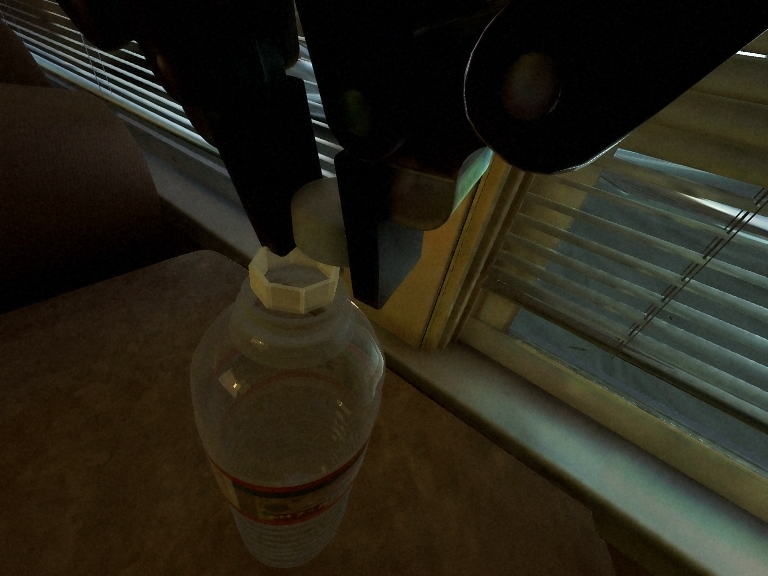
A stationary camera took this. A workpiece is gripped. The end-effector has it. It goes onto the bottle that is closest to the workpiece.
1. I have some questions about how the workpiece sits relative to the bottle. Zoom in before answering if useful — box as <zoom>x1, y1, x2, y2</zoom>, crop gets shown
<zoom>230, 60, 520, 350</zoom>
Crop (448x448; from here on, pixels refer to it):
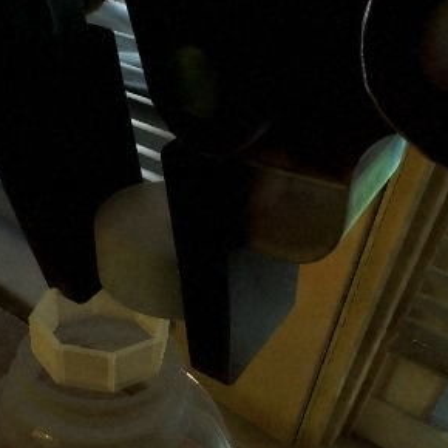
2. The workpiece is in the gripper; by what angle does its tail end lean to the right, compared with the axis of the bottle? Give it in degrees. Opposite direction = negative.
-5.7
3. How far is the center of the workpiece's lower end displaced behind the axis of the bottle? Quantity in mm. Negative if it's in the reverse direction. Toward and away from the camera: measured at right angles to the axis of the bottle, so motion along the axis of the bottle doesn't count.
6
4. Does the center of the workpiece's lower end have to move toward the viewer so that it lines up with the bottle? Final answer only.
yes
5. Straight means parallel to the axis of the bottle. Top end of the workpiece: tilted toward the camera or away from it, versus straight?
Toward
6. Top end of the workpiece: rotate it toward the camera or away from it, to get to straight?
Away
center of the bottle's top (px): (103, 314)
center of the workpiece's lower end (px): (181, 270)
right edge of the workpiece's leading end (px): (261, 272)
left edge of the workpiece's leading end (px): (98, 269)
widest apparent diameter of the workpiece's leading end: 163 px
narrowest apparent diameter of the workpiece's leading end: 90 px
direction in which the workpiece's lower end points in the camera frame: [-0.09, 0.73, 0.68]
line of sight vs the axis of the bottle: 54.5°
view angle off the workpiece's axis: 56.6°
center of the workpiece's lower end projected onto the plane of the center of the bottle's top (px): (178, 299)
